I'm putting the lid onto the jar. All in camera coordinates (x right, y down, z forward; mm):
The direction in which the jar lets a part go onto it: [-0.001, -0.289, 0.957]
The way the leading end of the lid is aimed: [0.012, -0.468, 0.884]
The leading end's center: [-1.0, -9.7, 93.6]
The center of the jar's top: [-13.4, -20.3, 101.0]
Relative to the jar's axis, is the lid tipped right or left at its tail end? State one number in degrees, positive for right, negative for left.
-1
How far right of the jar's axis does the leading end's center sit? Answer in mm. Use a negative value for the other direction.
12
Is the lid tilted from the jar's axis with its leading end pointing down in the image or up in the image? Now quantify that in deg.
up, 11 degrees
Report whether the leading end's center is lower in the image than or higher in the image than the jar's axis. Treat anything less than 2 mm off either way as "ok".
lower
